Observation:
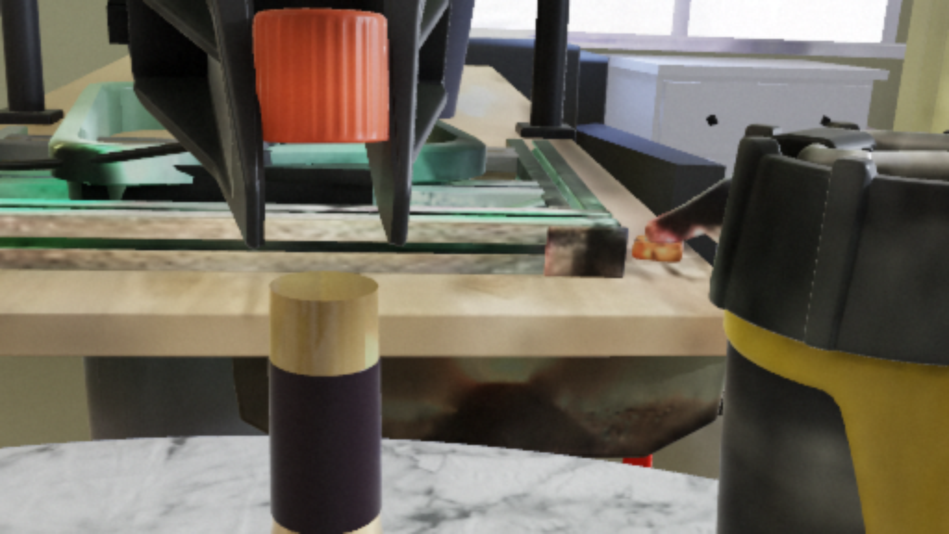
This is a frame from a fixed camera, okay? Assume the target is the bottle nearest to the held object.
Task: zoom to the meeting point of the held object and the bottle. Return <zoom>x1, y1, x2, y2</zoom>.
<zoom>100, 0, 560, 460</zoom>
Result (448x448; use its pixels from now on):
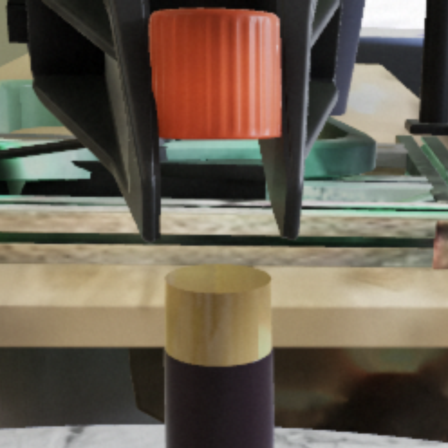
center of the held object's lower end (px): (217, 136)
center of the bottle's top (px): (218, 277)
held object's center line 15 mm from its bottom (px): (215, 52)
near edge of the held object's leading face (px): (217, 139)
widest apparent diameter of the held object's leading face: 130 px
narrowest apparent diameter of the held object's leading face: 7 px
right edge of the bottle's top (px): (271, 277)
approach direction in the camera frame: [-0.04, 0.96, 0.26]
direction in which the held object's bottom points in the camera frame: [0.00, 0.98, 0.18]
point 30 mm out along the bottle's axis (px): (217, 122)
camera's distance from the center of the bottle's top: 18.7 cm
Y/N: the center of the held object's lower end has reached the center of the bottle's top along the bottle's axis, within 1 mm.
no
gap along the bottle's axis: 28 mm
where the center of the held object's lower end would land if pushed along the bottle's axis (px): (217, 281)
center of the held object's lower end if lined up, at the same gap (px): (217, 134)
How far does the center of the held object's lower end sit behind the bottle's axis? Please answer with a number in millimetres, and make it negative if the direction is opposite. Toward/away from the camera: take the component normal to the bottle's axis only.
-2
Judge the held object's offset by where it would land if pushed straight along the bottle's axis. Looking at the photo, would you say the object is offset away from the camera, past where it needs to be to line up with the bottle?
No
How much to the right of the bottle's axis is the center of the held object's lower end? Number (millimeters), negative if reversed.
0
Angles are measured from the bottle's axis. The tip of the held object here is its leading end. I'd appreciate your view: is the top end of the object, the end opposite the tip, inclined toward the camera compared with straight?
No
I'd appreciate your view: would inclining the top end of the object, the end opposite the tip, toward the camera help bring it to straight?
Yes
